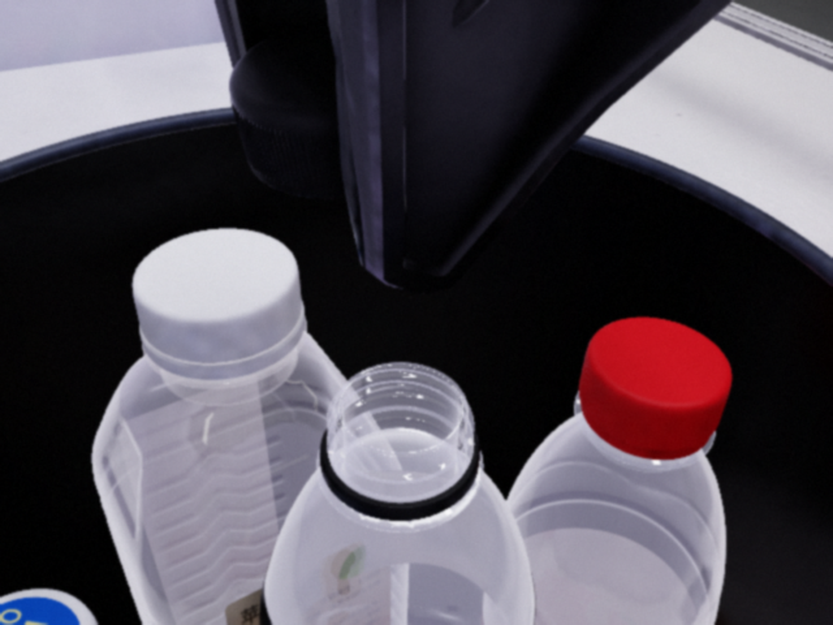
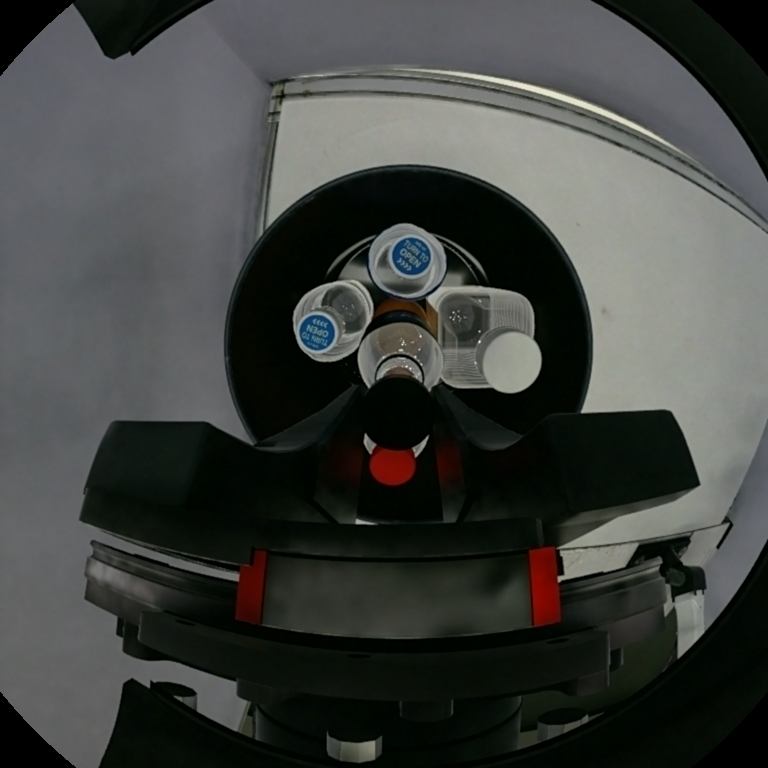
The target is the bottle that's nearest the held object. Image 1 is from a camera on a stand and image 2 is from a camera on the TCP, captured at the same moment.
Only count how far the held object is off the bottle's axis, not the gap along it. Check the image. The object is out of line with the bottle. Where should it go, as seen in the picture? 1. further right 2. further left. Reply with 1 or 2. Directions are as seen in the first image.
1
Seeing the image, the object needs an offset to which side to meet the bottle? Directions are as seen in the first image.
The right
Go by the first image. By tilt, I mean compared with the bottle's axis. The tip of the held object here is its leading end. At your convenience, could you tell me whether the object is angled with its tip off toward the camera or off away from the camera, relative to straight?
Away
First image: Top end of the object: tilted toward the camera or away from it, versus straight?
Toward
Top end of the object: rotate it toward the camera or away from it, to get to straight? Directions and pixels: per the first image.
Away
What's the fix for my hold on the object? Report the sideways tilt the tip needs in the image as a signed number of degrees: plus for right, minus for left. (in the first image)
-8°
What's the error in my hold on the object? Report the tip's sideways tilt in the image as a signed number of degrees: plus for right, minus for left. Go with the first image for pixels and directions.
8°
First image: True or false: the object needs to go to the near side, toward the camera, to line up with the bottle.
False
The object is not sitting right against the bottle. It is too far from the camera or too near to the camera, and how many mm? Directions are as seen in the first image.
Too near to the camera, by 3.0 mm.
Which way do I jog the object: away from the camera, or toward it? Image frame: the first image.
away
